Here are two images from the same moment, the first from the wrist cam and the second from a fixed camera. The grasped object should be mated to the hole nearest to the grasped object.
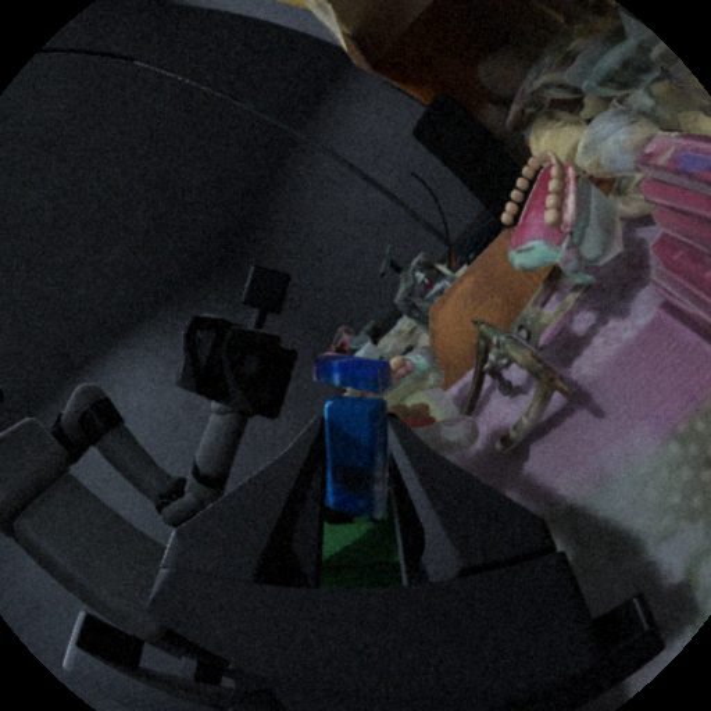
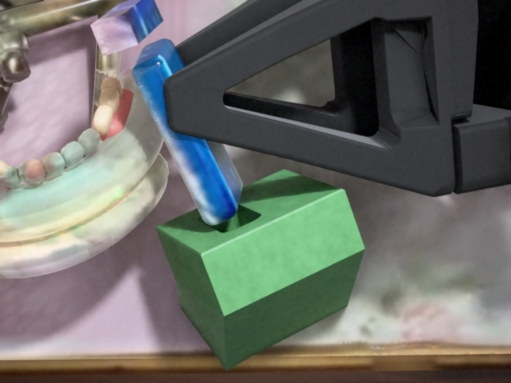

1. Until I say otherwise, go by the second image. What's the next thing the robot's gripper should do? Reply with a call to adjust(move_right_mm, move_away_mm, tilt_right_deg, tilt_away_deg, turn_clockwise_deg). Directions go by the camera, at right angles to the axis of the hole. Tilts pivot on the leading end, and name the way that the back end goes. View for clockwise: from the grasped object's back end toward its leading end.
adjust(0.0, -0.2, 2, 1, -27)

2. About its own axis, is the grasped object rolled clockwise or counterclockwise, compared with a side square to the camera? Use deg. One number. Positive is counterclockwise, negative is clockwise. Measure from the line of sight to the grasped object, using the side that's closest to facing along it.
-13

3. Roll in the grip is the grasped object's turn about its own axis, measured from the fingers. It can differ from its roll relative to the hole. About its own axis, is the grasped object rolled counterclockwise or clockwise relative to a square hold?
clockwise

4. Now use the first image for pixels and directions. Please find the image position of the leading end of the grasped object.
(356, 509)

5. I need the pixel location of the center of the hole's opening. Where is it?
(355, 512)

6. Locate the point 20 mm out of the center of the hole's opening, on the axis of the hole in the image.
(357, 478)

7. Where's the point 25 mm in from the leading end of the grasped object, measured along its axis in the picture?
(358, 463)

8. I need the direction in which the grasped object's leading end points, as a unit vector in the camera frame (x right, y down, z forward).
[-0.03, 0.97, 0.25]

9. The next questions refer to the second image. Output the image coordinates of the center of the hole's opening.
(228, 217)

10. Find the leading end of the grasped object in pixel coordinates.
(225, 210)

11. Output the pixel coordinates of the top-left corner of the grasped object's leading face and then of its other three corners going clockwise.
(216, 201), (244, 191), (237, 219), (206, 229)

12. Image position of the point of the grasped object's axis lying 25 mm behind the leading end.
(194, 132)

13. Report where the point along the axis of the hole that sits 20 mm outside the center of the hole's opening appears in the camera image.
(204, 154)

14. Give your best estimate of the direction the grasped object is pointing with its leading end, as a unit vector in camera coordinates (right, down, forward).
[0.35, 0.89, 0.28]

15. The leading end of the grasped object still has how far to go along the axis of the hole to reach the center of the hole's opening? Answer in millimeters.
2.2 mm

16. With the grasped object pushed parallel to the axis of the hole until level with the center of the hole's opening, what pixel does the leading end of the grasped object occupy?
(228, 217)

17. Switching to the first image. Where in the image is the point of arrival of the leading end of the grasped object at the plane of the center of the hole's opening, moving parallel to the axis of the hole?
(356, 512)
